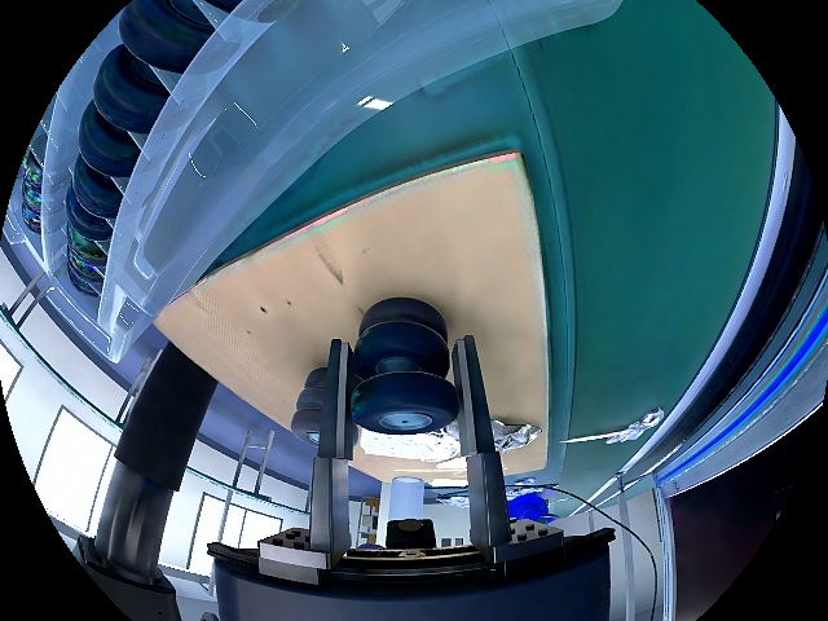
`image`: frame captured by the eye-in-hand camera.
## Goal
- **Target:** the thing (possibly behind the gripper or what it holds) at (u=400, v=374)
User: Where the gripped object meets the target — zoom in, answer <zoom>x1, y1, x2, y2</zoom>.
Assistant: <zoom>320, 310, 500, 490</zoom>
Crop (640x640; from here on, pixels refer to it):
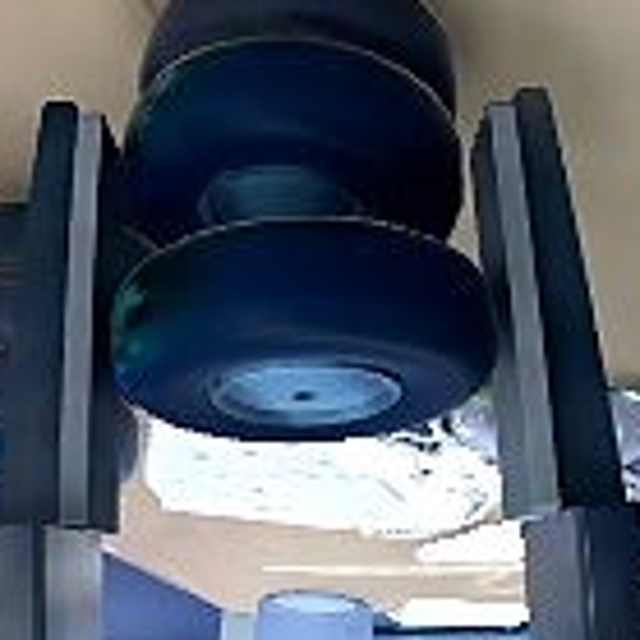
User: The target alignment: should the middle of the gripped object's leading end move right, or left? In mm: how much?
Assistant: 2.5 mm left
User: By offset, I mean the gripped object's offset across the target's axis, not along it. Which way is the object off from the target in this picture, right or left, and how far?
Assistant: Right, 2.5 mm
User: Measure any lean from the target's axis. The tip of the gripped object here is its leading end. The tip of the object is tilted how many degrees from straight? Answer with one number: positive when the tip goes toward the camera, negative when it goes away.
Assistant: +4°
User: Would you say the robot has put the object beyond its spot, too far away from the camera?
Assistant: No
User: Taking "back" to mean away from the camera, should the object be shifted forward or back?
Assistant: back
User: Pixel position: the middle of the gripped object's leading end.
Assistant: (301, 288)
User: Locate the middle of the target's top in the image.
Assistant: (286, 229)
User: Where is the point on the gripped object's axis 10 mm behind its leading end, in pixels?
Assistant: (304, 367)
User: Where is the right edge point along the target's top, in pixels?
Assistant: (443, 243)
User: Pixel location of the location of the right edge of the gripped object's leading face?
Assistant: (471, 284)
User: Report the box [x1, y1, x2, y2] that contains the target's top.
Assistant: [130, 132, 445, 303]
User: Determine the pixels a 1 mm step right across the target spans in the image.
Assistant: 8.1
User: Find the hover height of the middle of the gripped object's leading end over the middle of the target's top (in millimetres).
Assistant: 9.2
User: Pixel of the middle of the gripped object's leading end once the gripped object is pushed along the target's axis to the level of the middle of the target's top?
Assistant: (307, 223)
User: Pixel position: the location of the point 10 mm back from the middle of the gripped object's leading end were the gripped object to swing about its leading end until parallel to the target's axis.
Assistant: (294, 364)
